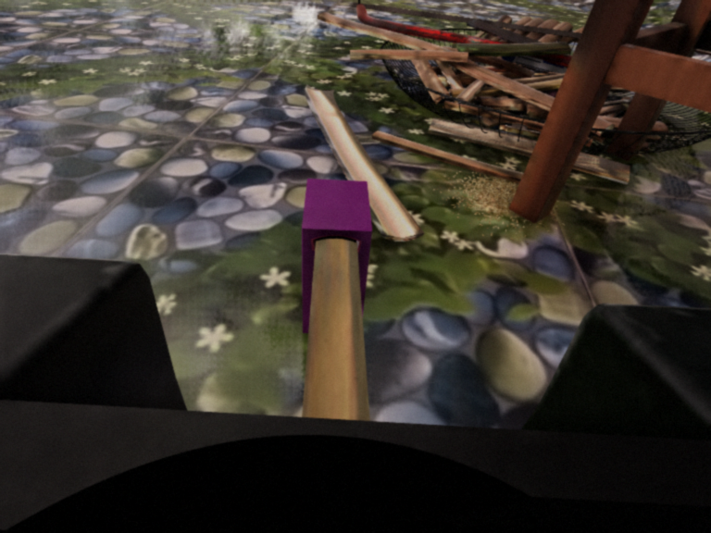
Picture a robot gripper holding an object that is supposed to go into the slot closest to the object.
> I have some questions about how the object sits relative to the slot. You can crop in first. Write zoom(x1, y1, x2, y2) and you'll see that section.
zoom(250, 170, 430, 350)
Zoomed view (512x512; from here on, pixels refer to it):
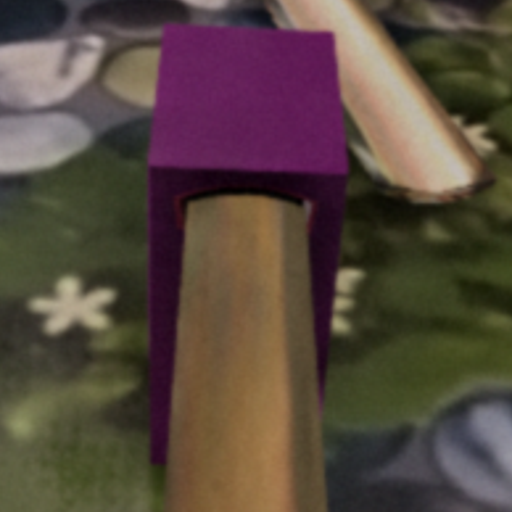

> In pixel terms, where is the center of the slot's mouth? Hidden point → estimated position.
(245, 208)

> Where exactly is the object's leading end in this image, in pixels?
(246, 210)

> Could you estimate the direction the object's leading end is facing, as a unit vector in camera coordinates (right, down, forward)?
[-0.03, -0.56, 0.83]

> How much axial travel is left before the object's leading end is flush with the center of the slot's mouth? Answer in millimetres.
4.6 mm

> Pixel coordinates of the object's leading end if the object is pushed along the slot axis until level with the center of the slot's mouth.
(246, 196)

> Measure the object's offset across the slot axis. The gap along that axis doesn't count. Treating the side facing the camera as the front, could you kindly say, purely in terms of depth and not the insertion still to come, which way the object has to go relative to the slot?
Toward the back

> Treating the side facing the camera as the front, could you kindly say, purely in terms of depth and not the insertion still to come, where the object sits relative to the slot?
In front of it

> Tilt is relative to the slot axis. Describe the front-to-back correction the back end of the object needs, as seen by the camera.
Leaning away from the camera

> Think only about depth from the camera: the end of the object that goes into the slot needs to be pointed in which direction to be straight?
Toward the camera

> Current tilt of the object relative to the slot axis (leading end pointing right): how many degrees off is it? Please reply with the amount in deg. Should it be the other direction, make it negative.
0
